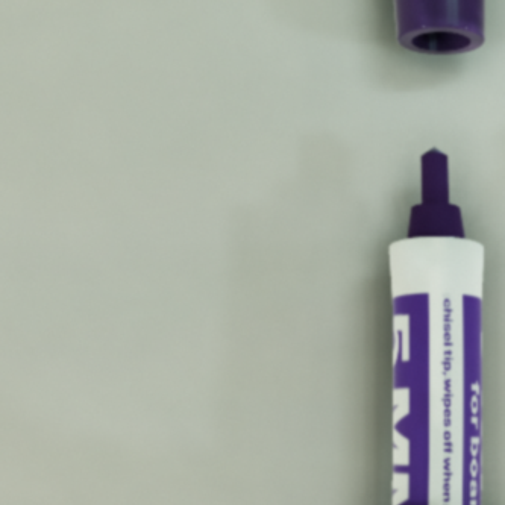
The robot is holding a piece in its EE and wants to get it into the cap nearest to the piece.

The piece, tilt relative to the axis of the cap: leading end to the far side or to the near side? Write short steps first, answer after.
If it were straight, the piece would be seen about 76° from end-on
It's seen about 72° from end-on
Its back end leans 76 - 72 = 4° to the near side, so its leading end points to the far side
=> far side

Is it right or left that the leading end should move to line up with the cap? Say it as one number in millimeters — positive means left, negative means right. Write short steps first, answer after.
Leading end at (434, 146), cap at (441, 41)
Gap along the axis ≈ 21.9 mm
Pushed straight in, it lands at (431, 37)
Its miss has a component of 9.7 px left
Scale that way ≈ 5.34 px/mm
Offset = 9.7 / 5.34 = 1.8 mm
=> -1.8

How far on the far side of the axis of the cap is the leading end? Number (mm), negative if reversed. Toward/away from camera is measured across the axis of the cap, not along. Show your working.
Leading end at (434, 146), cap at (441, 41)
Gap along the axis ≈ 21.9 mm
Pushed straight in, it lands at (431, 37)
Its miss has a component of 4.1 px to the near side
Scale that way ≈ 1.74 px/mm
Offset = 4.1 / 1.74 = 2.4 mm
=> -2.4

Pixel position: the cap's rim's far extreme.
(441, 51)

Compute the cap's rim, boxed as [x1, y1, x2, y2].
[411, 31, 470, 51]

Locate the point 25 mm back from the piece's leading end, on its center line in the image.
(436, 277)

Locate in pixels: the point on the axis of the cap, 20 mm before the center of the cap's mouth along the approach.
(443, 140)

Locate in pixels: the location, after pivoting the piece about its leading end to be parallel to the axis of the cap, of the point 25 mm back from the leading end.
(435, 278)

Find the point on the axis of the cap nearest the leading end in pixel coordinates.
(443, 149)
